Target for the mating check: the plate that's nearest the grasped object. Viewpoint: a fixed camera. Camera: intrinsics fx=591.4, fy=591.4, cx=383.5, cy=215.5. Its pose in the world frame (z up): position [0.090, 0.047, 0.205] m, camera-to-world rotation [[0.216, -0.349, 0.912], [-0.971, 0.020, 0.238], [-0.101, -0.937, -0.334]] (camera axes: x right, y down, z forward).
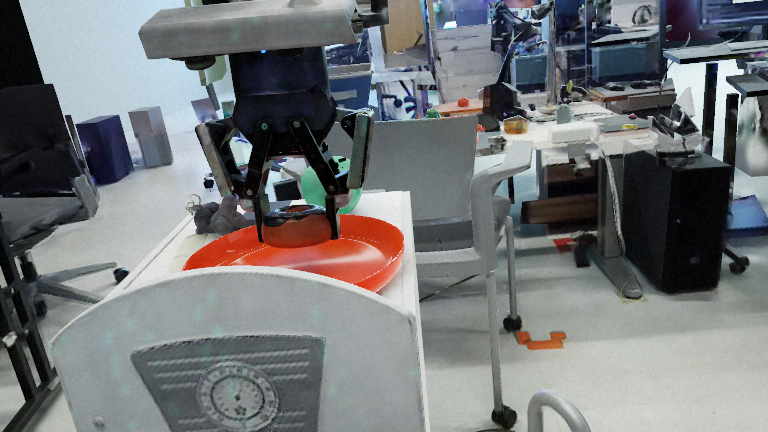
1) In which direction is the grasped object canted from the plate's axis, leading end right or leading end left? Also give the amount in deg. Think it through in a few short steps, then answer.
Leading end at (299, 241)
20 mm back along its center line: (297, 217)
If it were straight, that would be at (296, 218)
The difference has a component of 1.4 px right
At about 1.22 px/mm, that's 1.4 / 1.22 = 1.1 mm
Its top leans asin(1.1 / 20) = 3° that way, so its leading end points left
Final answer: Left, 3 degrees
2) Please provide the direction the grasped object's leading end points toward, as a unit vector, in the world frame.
[-0.15, 0.00, -0.99]
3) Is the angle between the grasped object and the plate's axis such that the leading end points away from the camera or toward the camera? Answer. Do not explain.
Toward
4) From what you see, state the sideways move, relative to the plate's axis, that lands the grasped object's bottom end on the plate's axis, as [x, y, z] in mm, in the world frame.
[-8.5, 1.4, 0.0]
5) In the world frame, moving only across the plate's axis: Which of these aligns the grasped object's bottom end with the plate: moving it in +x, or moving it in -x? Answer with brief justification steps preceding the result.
Move right ≈ -4.8 mm, along [0.40, -0.91, 0.00]
Move away from the camera ≈ -7.2 mm, along [0.91, 0.40, 0.00]
x: -4.8 × 0.4 + -7.2 × 0.91 = -8.5 mm
Final answer: -x
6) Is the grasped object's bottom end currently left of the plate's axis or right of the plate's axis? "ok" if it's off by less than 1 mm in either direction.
Right
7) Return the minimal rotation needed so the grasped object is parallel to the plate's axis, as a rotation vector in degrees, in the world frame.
[0, -9, 0]
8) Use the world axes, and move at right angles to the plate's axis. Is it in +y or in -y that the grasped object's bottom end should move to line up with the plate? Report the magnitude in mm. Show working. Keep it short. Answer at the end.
Move right ≈ -4.8 mm, along [0.40, -0.91, 0.00]
Move away from the camera ≈ -7.2 mm, along [0.91, 0.40, 0.00]
y: -4.8 × -0.91 + -7.2 × 0.4 = 1.5 mm
Final answer: +y, 1.5 mm
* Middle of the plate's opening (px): (295, 252)
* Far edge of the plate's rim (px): (290, 218)
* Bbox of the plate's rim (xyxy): [184, 214, 402, 304]
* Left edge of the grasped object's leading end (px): (266, 244)
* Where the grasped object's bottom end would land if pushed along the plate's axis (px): (301, 247)
